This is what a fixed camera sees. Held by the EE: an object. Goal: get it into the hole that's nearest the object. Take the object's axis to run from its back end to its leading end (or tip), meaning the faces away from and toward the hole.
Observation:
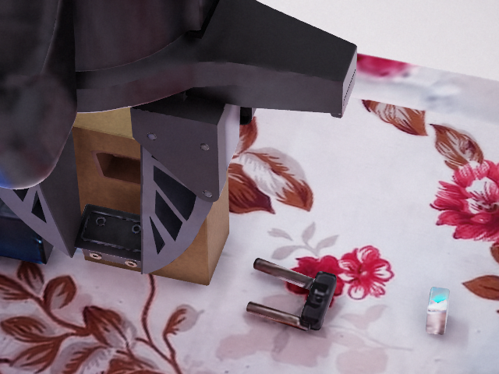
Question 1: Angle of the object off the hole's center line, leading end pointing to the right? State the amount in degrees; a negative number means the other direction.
-5.7
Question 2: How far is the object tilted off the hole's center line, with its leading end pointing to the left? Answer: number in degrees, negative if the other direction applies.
5.7
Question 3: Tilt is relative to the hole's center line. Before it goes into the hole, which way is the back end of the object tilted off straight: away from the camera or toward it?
The back end is tilted 15.8° away from the camera.
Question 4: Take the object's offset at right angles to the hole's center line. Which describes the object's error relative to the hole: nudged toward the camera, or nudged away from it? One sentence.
It's nudged away from the camera.
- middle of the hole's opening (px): (136, 171)
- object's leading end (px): (126, 217)
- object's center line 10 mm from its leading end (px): (117, 244)
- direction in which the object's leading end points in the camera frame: [0.26, -0.88, 0.40]
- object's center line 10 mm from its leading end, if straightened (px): (116, 239)
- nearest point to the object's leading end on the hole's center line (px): (126, 193)
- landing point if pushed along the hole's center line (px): (136, 194)
